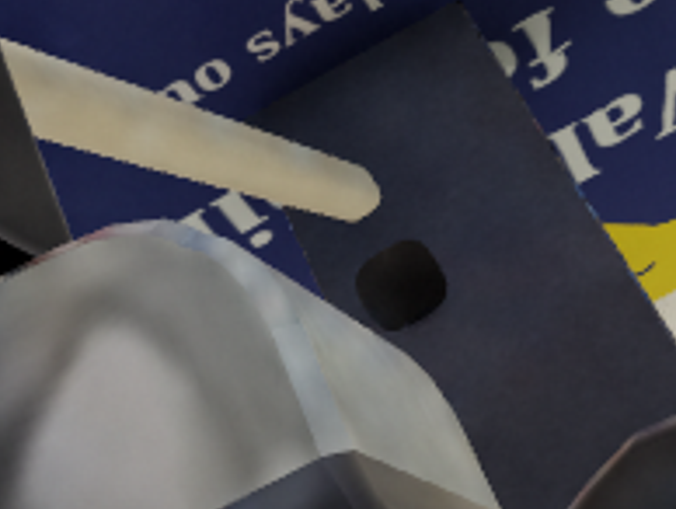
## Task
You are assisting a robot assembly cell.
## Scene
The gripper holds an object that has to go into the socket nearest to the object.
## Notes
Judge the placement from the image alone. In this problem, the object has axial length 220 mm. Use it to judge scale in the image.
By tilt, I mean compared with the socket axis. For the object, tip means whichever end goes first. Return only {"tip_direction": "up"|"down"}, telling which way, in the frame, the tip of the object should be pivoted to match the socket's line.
{"tip_direction": "down"}
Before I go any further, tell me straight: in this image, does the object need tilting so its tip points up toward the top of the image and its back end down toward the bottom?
No
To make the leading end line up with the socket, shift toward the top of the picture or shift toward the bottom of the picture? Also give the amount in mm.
1 mm down
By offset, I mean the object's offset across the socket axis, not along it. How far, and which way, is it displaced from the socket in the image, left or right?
1 mm right
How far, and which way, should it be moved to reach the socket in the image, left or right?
1 mm left
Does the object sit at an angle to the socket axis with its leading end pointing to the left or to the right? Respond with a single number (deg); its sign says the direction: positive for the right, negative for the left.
-1
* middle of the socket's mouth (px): (400,284)
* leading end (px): (354,193)
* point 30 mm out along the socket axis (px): (314,161)
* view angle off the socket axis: 30°
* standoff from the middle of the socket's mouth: 20 mm
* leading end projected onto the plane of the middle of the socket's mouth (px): (409,274)
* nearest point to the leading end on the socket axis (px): (344,204)
